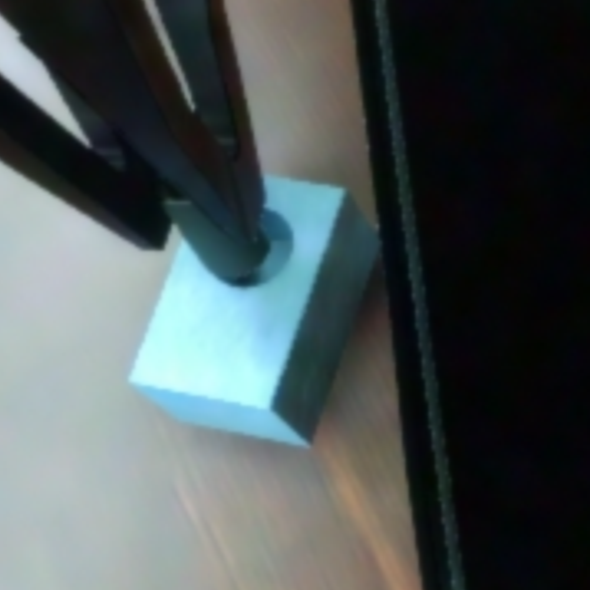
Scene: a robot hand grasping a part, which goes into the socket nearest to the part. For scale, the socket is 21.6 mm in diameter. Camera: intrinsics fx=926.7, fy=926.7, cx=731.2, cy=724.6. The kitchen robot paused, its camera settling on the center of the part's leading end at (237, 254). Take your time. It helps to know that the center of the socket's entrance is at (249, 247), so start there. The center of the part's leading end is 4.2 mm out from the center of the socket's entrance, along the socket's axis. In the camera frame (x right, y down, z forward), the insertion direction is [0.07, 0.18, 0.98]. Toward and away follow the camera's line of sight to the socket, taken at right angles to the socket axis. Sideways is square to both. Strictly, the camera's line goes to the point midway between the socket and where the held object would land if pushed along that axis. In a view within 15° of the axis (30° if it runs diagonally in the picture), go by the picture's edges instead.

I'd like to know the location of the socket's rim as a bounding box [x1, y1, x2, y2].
[206, 206, 293, 288]

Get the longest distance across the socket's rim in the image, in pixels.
92

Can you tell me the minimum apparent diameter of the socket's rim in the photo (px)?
77

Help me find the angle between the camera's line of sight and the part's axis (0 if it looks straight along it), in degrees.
57

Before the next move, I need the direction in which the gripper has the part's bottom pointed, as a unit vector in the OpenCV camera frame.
[0.06, 0.39, 0.92]

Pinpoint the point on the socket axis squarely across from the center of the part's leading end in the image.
(239, 234)

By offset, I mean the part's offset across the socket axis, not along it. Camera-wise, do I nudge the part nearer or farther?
farther

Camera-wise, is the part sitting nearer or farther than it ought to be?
nearer

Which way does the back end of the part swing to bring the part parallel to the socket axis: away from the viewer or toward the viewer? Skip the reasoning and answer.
Toward

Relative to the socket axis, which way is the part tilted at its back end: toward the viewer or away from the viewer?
Away

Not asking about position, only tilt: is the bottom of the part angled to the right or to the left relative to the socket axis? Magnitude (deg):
8° left
